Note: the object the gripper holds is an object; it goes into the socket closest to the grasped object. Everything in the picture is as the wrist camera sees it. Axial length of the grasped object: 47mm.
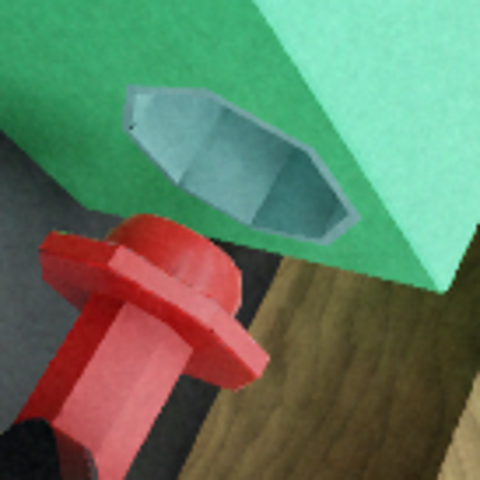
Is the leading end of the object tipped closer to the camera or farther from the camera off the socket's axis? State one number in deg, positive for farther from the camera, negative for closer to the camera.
3
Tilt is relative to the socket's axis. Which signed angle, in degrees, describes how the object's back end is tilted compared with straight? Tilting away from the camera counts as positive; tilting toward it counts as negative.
-3°
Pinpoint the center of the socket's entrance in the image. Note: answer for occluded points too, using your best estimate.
(232, 169)
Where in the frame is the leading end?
(184, 250)
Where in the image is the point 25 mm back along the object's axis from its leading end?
(76, 435)
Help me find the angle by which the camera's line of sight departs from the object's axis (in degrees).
71°
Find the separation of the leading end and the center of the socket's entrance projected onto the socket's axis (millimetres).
13.5 mm
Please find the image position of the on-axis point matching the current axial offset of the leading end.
(181, 256)
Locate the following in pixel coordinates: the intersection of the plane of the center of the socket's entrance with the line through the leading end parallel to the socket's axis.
(236, 162)
